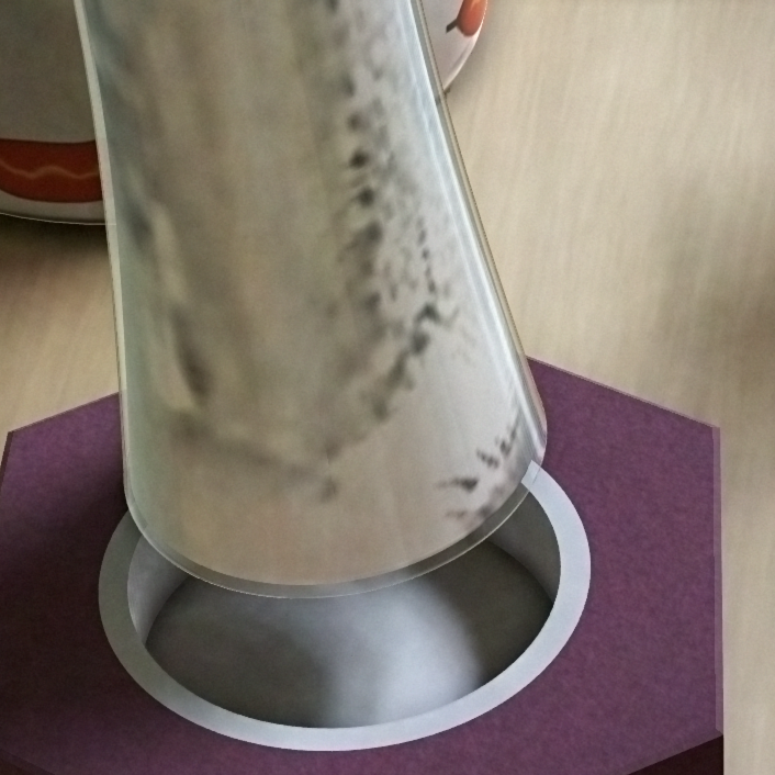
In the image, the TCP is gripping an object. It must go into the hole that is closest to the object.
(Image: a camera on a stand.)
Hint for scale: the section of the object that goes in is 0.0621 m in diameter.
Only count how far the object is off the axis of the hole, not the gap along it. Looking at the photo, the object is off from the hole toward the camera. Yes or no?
No
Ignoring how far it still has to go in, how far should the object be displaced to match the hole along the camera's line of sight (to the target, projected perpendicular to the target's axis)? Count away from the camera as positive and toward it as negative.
-13 mm
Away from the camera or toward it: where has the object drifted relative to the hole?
Away from it
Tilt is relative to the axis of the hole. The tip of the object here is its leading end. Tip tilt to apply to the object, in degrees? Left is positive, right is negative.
+4°
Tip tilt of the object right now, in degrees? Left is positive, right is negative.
-4°
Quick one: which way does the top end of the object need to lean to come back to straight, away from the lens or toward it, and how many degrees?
Toward the lens, 2°
